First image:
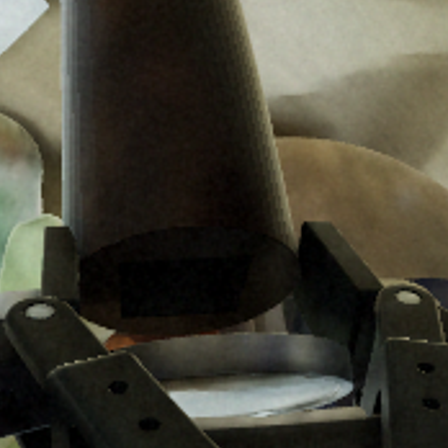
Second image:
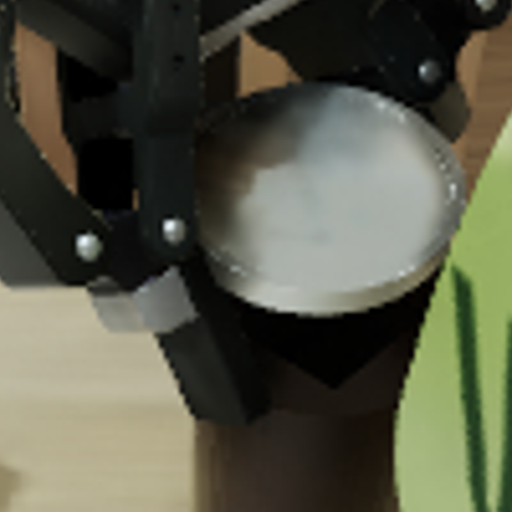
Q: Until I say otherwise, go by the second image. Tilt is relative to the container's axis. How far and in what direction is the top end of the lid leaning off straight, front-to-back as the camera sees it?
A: 5° toward the camera
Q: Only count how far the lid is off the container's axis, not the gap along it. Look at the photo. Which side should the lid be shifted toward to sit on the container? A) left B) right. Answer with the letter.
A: B
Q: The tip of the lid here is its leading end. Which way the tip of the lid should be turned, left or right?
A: It should be turned to the right.
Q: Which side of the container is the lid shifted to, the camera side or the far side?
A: The far side, 8.2 mm.
